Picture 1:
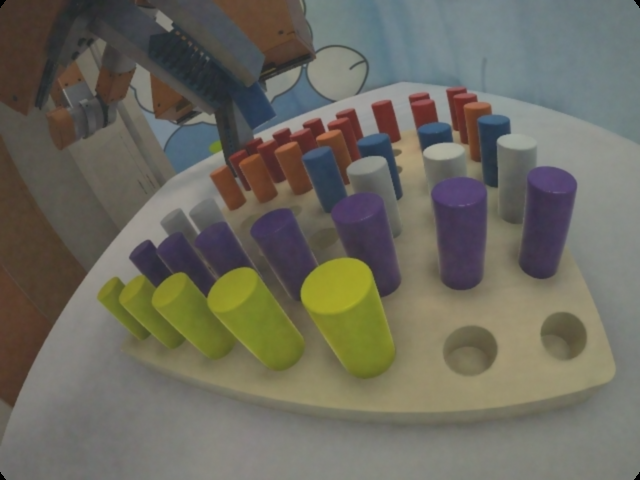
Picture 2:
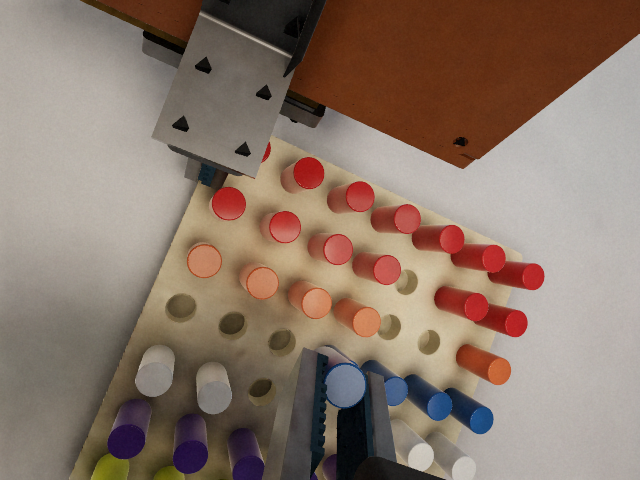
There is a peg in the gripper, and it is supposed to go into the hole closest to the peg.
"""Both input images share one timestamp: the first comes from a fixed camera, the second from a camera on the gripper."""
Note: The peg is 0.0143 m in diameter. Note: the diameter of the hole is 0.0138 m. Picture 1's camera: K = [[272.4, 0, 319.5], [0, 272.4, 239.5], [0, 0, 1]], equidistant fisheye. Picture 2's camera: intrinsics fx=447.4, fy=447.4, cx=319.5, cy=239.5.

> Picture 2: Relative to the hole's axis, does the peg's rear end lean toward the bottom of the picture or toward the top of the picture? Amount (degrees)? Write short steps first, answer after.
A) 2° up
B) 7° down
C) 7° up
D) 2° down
Leading end at (323, 364)
30 mm back along its center line: (338, 379)
If it were straight, that would be at (348, 389)
The difference has a component of 11.1 px toward the top of the picture
At about 2.9 px/mm, that's 11.1 / 2.9 = 3.8 mm
Its rear end leans asin(3.8 / 30) = 7° that way, so its leading end points toward the bottom of the picture
Answer: C
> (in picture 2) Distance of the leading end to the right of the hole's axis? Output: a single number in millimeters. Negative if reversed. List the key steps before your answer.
Leading end at (323, 364), hole at (282, 342)
Gap along the axis ≈ 48.5 mm
Pushed straight in, it lands at (296, 336)
Its miss has a component of 14.2 px right
Scale that way ≈ 1.93 px/mm
Offset = 14.2 / 1.93 = 7.4 mm
Answer: +7.4
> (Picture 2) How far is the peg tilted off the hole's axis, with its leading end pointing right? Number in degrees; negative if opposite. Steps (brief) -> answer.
Leading end at (323, 364)
30 mm back along its center line: (338, 379)
If it were straight, that would be at (348, 389)
The difference has a component of 9.9 px left
At about 2.78 px/mm, that's 9.9 / 2.78 = 3.6 mm
Its rear end leans asin(3.6 / 30) = 7° that way, so its leading end points right
Answer: +7
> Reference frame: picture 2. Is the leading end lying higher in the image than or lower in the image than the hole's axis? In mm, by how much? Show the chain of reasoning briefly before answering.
Leading end at (323, 364), hole at (282, 342)
Gap along the axis ≈ 48.5 mm
Pushed straight in, it lands at (296, 336)
Its miss has a component of 5.4 px toward the top of the picture
Scale that way ≈ 1.95 px/mm
Offset = 5.4 / 1.95 = 2.8 mm
Answer: Higher, 2.8 mm
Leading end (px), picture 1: (264, 123)
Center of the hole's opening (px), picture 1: (289, 213)
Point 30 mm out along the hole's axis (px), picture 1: (266, 164)
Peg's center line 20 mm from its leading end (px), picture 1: (244, 88)
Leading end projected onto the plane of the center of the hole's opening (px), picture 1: (302, 205)
